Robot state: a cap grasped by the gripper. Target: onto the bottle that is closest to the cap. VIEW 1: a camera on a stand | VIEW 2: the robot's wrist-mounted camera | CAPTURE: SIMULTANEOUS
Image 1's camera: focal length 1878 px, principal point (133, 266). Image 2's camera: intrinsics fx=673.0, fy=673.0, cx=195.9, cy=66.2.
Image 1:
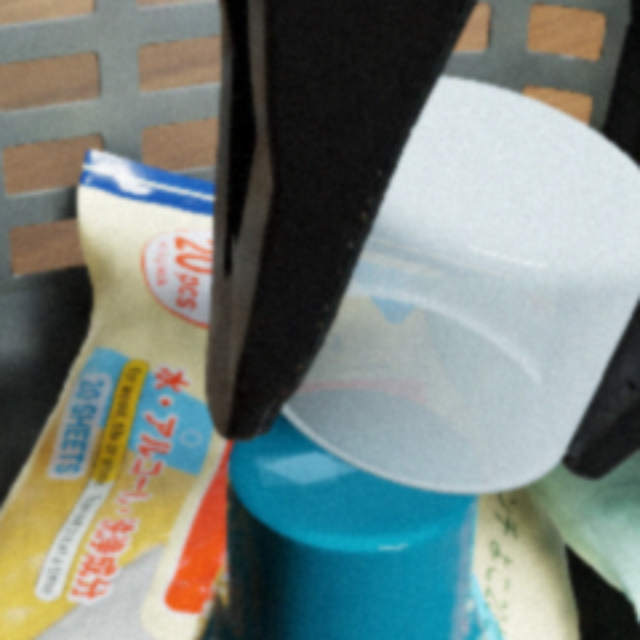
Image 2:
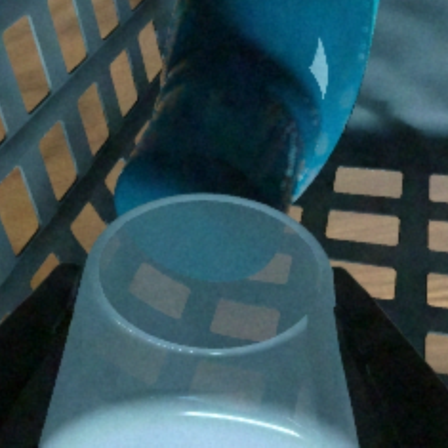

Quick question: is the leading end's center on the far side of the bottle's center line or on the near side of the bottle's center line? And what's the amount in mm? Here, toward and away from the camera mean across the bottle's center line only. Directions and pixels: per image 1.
1 mm to the far side
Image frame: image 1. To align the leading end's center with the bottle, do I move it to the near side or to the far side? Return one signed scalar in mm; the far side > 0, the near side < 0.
-1
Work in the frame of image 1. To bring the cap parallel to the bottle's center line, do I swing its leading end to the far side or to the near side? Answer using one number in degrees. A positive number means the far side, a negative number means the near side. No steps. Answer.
2.2
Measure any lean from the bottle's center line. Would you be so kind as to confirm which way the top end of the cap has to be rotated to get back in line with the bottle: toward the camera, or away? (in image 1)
Toward
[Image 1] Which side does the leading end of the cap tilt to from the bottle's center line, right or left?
left
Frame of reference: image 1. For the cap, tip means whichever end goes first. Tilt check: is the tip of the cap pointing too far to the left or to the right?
left
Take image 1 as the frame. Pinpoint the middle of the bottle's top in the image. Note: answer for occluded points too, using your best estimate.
(353, 458)
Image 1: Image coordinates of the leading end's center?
(409, 385)
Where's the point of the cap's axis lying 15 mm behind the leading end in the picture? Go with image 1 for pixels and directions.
(456, 264)
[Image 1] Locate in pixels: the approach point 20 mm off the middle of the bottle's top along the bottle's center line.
(362, 299)
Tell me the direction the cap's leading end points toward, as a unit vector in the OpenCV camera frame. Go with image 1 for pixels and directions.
[-0.22, 0.80, 0.55]
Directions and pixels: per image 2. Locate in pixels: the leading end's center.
(208, 281)
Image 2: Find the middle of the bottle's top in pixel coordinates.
(192, 224)
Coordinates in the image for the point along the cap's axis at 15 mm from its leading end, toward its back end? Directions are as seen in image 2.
(203, 386)
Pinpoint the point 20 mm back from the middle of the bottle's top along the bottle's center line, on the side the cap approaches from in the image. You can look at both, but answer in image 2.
(143, 337)
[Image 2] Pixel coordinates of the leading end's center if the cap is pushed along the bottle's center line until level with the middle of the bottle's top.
(226, 232)
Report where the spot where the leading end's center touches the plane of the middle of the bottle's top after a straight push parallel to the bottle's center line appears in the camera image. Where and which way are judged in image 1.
(404, 455)
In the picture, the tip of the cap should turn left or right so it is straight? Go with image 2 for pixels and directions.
right
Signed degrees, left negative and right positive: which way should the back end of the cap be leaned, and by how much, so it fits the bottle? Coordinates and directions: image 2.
-13.9°
